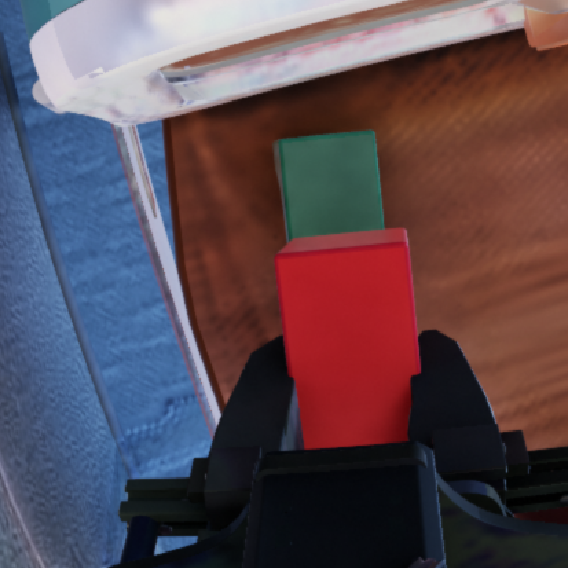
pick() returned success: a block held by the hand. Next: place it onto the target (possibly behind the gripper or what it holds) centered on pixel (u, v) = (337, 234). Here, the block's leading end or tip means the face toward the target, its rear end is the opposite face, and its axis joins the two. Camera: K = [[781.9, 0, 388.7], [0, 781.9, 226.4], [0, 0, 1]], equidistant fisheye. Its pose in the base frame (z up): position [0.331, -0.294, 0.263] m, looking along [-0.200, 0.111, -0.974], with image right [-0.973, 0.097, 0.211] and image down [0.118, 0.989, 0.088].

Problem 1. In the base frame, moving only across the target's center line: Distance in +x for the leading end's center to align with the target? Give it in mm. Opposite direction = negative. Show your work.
Move right ≈ 0.0 mm, along [-1.00, 0.10, 0.00]
Move down in the image ≈ -25.5 mm, along [0.10, 1.00, 0.00]
x: 0.0 × -1.0 + -25.5 × 0.1 = -2.6 mm
So: -2.6
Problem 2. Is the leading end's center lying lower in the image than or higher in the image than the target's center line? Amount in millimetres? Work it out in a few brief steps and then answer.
Leading end at (360, 346), target at (337, 234)
Gap along the axis ≈ 38.5 mm
Pushed straight on, it lands at (338, 317)
Its miss has a component of 82.8 px down in the image
Scale that way ≈ 3.25 px/mm
Offset = 82.8 / 3.25 = 25.5 mm
So: Lower, 25.5 mm
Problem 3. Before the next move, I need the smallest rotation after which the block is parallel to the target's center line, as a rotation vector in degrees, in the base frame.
[0, -12, 0]
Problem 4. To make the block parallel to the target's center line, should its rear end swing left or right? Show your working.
Leading end at (360, 346)
20 mm back along its center line: (356, 368)
If it were straight, that would be at (375, 367)
The difference has a component of 18.0 px left
At about 4.2 px/mm, that's 18.0 / 4.2 = 4.3 mm
Its rear end leans asin(4.3 / 20) = 12° that way, so its leading end points right
So: Right
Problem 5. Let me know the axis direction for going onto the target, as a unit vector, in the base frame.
[0.00, 0.00, -1.00]
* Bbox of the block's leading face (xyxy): [289, 226, 427, 457]
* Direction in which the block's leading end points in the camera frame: [0.00, -0.11, 0.99]
